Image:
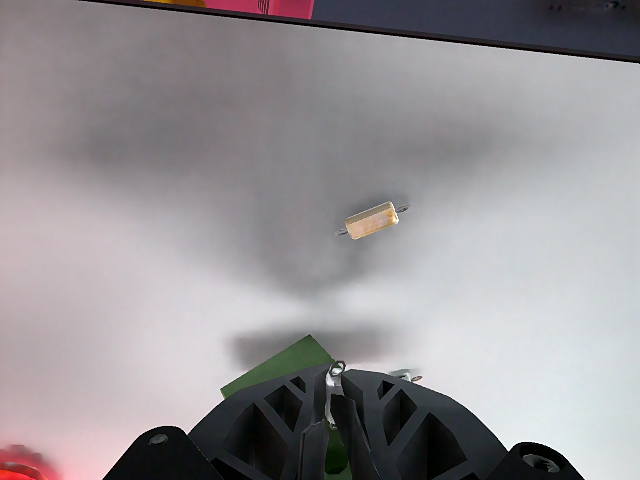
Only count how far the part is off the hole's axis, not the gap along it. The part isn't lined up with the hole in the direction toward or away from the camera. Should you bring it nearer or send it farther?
Nearer
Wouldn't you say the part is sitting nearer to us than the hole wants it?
No
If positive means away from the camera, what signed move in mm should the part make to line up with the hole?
-7.1 mm
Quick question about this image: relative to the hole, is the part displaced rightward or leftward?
It's displaced rightward.
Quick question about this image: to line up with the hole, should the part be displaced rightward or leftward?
It should be displaced leftward.
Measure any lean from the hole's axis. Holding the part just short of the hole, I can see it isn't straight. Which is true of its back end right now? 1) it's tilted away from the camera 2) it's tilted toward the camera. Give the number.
1
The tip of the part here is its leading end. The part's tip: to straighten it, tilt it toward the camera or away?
Away, by 11°.
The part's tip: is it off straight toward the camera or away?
Toward, by 11°.
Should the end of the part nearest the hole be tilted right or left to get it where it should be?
right
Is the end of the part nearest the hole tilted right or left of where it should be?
left
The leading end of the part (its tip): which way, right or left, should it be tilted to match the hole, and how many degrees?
Right, 8°
